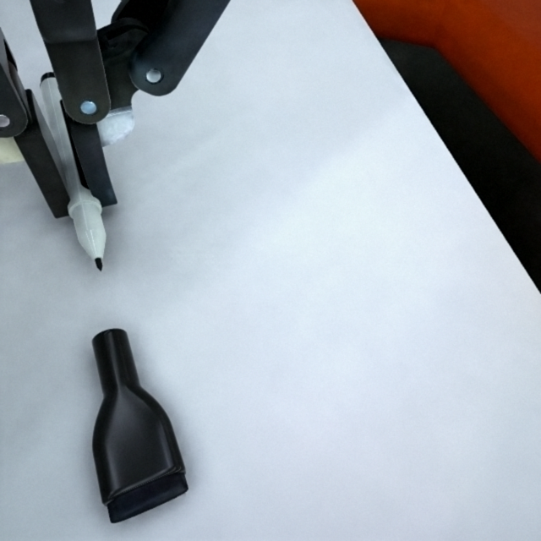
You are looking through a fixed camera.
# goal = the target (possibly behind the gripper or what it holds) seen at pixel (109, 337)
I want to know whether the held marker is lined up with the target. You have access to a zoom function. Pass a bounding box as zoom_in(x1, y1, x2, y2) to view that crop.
zoom_in(0, 200, 220, 420)
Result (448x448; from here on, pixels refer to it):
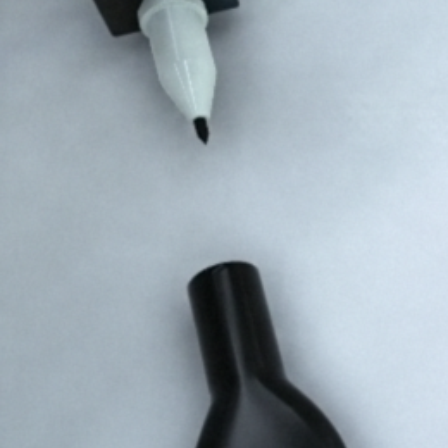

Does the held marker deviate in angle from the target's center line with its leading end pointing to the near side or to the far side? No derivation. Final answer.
Far side

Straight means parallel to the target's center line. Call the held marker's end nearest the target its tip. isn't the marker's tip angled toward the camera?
no

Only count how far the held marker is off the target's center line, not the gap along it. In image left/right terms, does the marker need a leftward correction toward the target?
Yes

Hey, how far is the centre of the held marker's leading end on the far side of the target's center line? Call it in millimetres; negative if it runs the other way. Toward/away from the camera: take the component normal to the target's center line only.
-3.2
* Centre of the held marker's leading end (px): (206, 145)
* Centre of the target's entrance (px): (223, 279)
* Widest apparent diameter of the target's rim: 65 px
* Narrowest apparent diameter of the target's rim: 30 px
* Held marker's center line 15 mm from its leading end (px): (187, 71)
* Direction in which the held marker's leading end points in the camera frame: [0.39, 0.80, -0.46]
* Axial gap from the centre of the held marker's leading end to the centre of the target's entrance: 21.9 mm
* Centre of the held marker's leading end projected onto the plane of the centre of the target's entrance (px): (236, 264)
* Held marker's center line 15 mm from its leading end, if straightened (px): (188, 74)
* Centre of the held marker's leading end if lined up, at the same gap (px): (194, 160)
